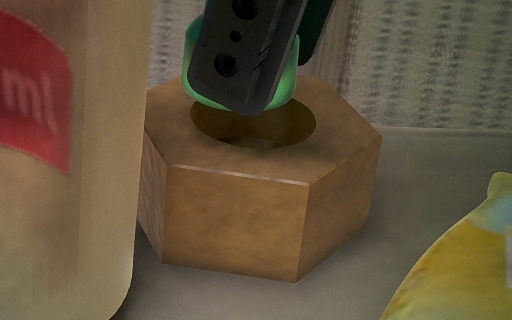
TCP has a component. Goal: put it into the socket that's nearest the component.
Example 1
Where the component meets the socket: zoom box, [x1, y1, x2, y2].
[90, 0, 390, 300]
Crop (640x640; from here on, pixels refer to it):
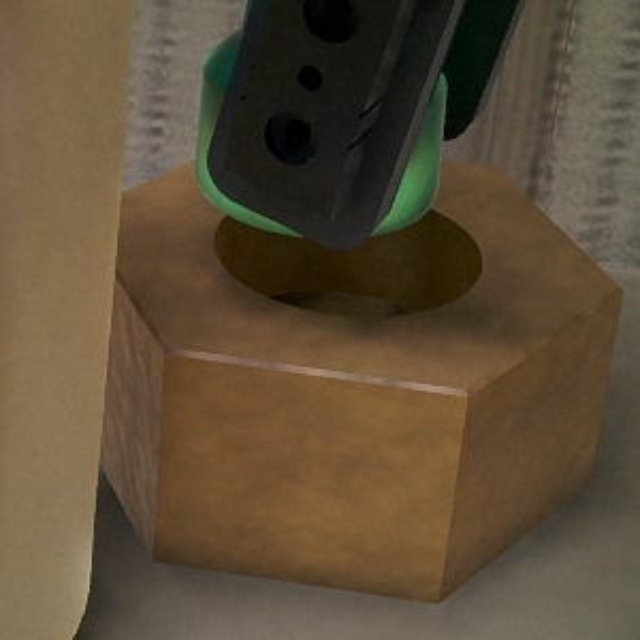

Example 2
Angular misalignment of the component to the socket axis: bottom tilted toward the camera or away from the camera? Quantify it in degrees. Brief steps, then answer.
If it were straight, the component would be seen about 64° from end-on
It's seen about 64° from end-on
Its back end leans 64 - 64 = 0°
So: 0 deg

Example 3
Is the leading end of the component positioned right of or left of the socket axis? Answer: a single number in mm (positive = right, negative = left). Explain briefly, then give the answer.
Bottom at [316, 185], socket at [348, 248]
Gap along the axis ≈ 11.0 mm
Pushed straight in, it lands at [309, 260]
Its miss has a component of 38.0 px left
Scale that way ≈ 7.5 px/mm
Offset = 38.0 / 7.5 = 5.1 mm
So: -5.1

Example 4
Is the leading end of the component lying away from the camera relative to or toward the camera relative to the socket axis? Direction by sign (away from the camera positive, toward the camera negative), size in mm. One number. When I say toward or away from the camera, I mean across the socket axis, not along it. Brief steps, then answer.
Bottom at [316, 185], socket at [348, 248]
Gap along the axis ≈ 11.0 mm
Pushed straight in, it lands at [309, 260]
Its miss has a component of 15.0 px toward the camera
Scale that way ≈ 3.55 px/mm
Offset = 15.0 / 3.55 = 4.2 mm
So: -4.2
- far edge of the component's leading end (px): [321, 135]
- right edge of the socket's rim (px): [482, 262]
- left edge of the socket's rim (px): [213, 235]
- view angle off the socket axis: 62 deg
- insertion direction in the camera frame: [-0.09, 0.86, 0.51]
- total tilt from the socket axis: 1 deg
